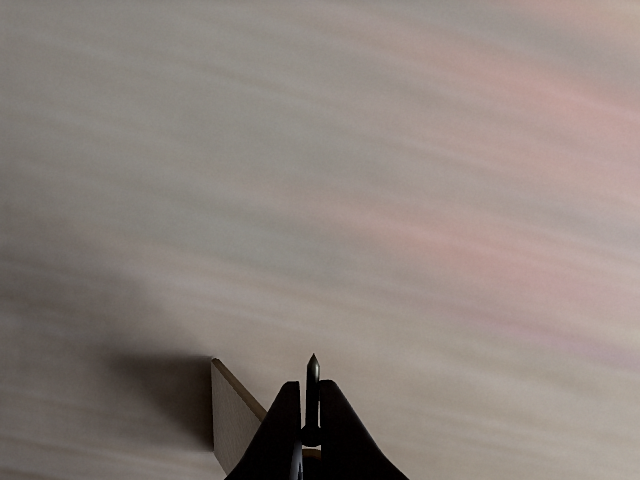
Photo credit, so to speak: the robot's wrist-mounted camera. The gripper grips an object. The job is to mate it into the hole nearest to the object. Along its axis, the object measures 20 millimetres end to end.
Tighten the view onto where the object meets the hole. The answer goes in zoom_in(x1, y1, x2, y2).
zoom_in(250, 300, 430, 480)
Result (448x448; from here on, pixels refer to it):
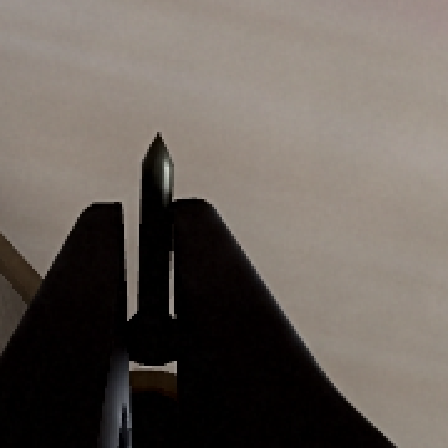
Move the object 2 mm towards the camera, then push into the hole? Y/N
Yes. It's already straight, so go ahead.
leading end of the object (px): (152, 344)
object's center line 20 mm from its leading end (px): (158, 131)
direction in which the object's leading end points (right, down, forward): [-0.03, 0.97, 0.23]
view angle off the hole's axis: 51.0°
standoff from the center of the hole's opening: 6 mm
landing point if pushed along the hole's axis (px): (151, 401)
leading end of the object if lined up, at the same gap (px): (147, 359)
